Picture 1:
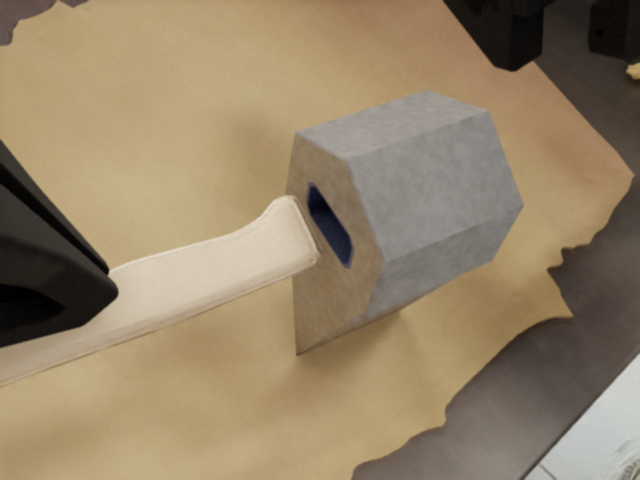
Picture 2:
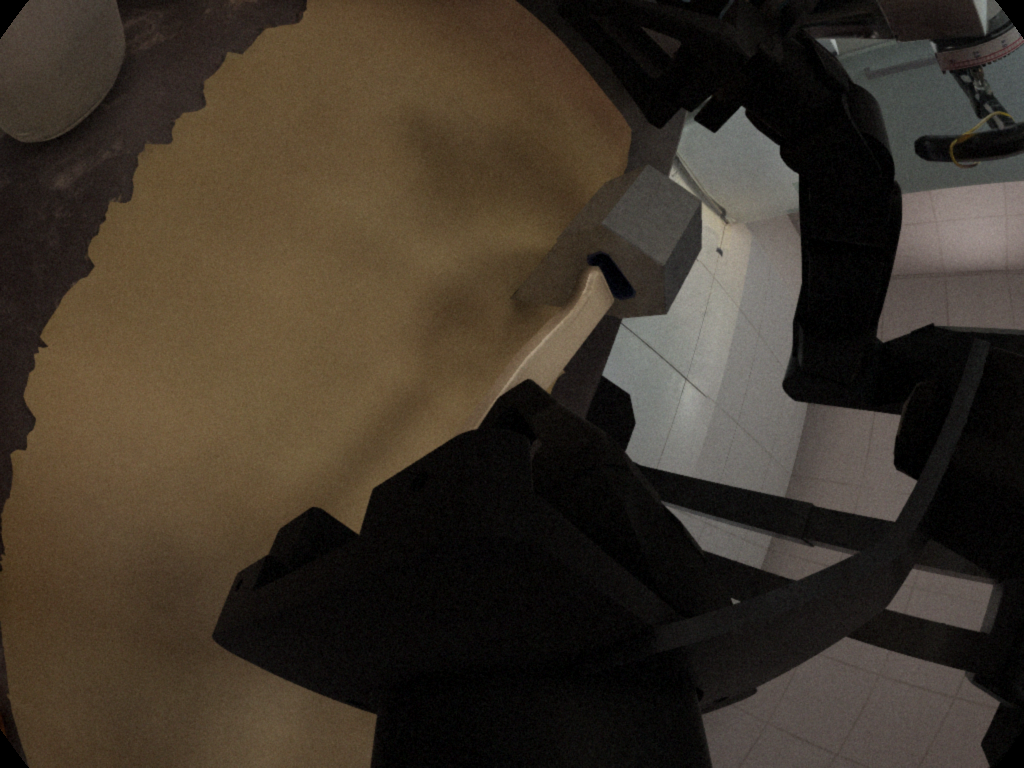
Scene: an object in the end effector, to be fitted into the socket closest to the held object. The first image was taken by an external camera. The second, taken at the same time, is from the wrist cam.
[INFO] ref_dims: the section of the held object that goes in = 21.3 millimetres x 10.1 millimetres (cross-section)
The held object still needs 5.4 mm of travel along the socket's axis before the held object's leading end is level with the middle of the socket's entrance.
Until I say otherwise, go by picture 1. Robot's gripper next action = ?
Swing the object's tail end 4° closer to the camera, pivoting on its leading end. Roll it 17° counterclockwise, as seen from its tail end. Move the object 1.1 mm down in the image and 1.7 mm closer to the camera. Then push it straight in.
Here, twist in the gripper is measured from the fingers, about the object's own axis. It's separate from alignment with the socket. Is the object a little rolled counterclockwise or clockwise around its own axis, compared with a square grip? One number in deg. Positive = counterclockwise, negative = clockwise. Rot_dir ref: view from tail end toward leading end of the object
-15
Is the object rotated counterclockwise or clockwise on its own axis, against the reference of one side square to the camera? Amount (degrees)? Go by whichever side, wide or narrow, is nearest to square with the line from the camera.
counterclockwise, 14°
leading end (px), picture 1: (309, 228)
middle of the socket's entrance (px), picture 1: (329, 225)
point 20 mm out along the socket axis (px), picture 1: (266, 248)
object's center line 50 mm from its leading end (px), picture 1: (139, 292)
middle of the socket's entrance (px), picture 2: (611, 276)
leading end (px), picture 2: (601, 282)
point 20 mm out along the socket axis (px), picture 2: (588, 309)
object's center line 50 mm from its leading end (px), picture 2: (528, 371)
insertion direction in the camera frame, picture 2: [0.56, -0.77, 0.30]
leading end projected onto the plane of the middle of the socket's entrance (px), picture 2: (607, 273)
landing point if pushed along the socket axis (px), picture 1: (325, 222)
